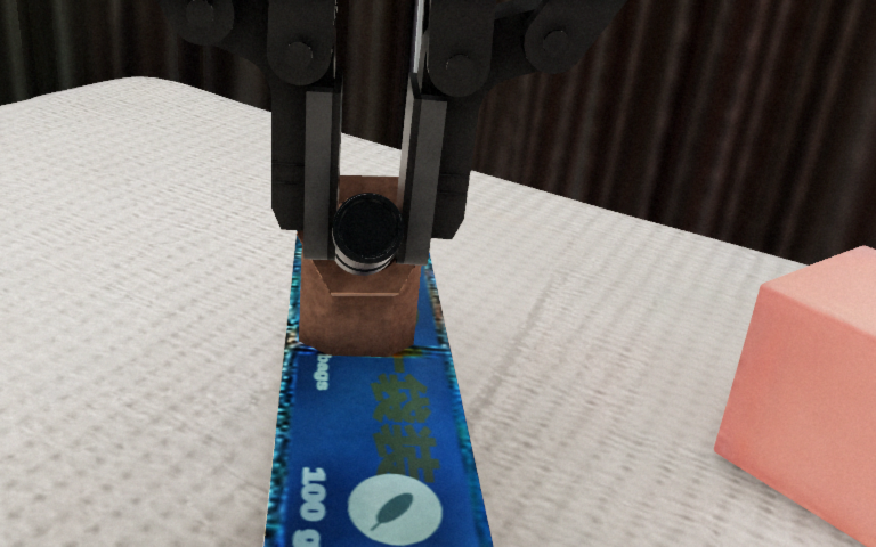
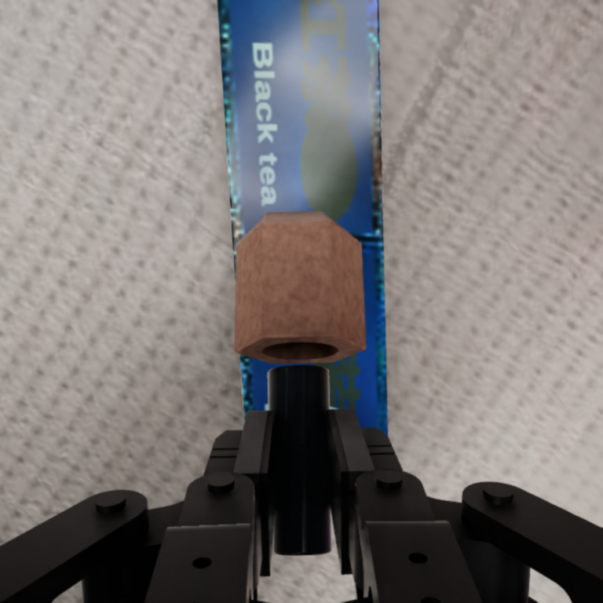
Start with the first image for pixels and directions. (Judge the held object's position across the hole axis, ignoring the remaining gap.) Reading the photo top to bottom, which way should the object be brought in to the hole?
Toward the top

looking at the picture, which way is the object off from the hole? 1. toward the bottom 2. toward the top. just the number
1

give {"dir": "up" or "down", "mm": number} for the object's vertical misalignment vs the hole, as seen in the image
{"dir": "down", "mm": 2.5}

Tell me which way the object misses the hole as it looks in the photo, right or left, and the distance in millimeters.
Left, 0.7 millimeters

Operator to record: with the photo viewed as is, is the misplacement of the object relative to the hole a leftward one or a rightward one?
Leftward
